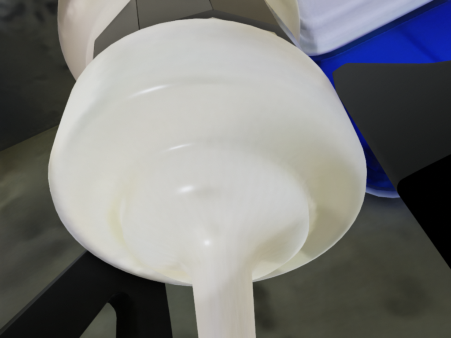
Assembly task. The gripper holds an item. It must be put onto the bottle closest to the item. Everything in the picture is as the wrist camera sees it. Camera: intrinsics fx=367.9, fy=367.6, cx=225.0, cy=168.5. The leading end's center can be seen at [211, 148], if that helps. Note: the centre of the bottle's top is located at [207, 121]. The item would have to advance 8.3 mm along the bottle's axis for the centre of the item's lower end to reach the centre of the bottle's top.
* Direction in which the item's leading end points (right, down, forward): [-0.09, -0.69, 0.72]
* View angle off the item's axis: 41°
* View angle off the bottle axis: 43°
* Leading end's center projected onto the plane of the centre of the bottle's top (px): [204, 122]
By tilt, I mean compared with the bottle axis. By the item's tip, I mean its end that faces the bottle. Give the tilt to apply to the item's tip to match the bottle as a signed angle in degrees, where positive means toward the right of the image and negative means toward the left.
-6°
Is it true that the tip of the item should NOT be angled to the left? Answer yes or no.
no
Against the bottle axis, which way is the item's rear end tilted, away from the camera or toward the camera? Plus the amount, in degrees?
Toward, 7°
